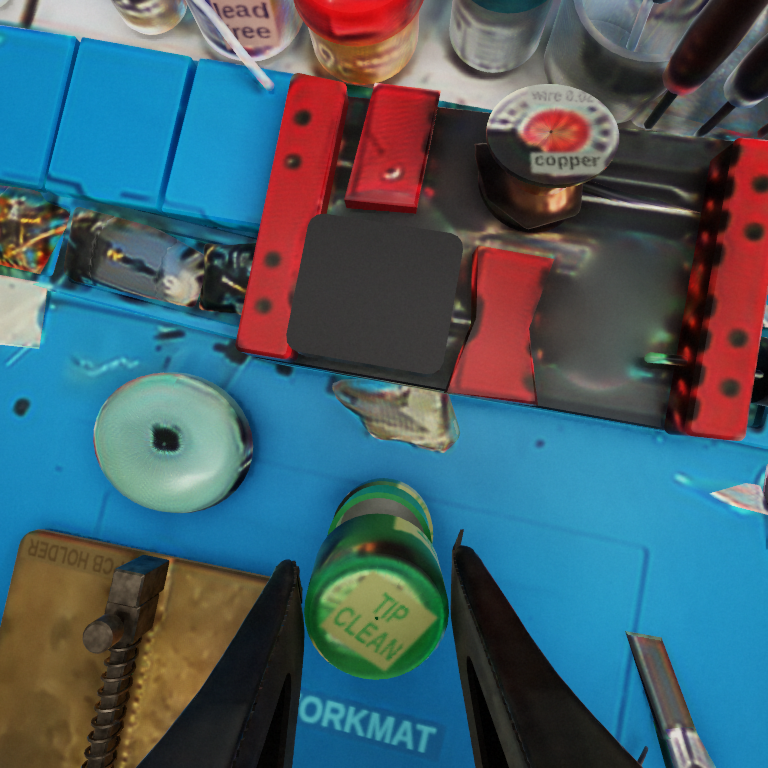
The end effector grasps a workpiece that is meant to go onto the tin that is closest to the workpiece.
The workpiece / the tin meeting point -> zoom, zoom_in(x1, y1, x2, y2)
zoom_in(270, 410, 520, 660)
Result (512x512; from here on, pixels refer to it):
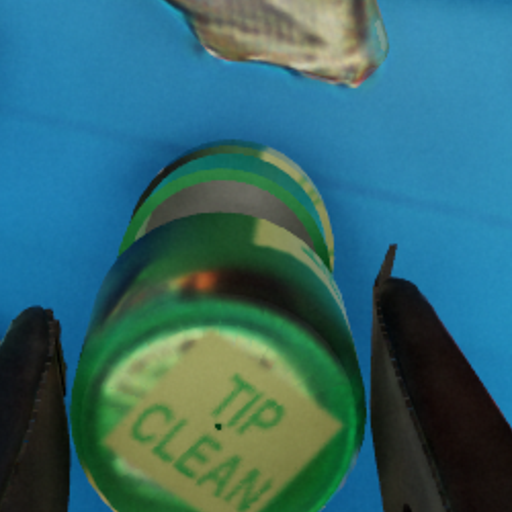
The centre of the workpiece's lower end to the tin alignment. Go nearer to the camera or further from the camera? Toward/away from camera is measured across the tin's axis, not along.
Nearer
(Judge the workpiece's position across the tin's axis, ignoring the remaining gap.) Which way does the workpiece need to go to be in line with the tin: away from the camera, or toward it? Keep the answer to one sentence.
It needs to go toward the camera.
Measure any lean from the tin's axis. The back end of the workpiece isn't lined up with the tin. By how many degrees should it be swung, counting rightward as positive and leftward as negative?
-6.2°
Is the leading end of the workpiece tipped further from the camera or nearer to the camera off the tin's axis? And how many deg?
Nearer, 10.0°
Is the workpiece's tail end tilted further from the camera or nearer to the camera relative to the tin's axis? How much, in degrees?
Further, 10.0°
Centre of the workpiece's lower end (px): (218, 336)
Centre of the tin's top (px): (222, 278)
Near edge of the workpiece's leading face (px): (248, 215)
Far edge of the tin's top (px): (198, 388)
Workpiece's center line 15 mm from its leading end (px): (218, 414)
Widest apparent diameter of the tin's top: 224 px
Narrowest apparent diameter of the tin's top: 216 px
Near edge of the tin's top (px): (247, 170)
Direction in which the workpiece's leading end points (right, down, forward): [-0.02, -0.11, 0.99]
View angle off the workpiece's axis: 28.7°
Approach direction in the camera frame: [0.05, 0.08, 1.00]
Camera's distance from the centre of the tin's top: 12.3 cm
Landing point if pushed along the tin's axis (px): (221, 323)
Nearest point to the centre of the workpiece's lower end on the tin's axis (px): (220, 289)
